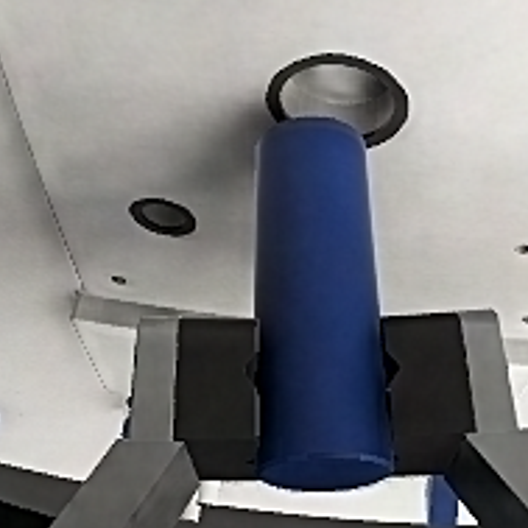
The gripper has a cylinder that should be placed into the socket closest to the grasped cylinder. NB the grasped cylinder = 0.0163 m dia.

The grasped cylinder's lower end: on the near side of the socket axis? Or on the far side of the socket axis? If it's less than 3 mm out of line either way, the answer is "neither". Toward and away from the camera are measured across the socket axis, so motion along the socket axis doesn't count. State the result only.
neither
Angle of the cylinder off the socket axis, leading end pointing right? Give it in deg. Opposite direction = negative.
-7.5
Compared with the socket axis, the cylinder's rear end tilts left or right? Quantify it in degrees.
7.5° right
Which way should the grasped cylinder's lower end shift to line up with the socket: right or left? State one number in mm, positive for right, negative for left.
3
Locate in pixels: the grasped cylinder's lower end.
(310, 148)
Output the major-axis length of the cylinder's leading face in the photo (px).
109
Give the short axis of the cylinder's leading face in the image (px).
66
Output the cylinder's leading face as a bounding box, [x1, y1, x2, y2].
[256, 113, 365, 179]
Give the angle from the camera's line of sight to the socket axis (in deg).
48.7
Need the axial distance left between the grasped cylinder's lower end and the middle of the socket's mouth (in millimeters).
7
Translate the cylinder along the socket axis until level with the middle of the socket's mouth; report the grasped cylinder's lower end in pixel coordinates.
(315, 111)
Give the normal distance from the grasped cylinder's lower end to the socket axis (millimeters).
4
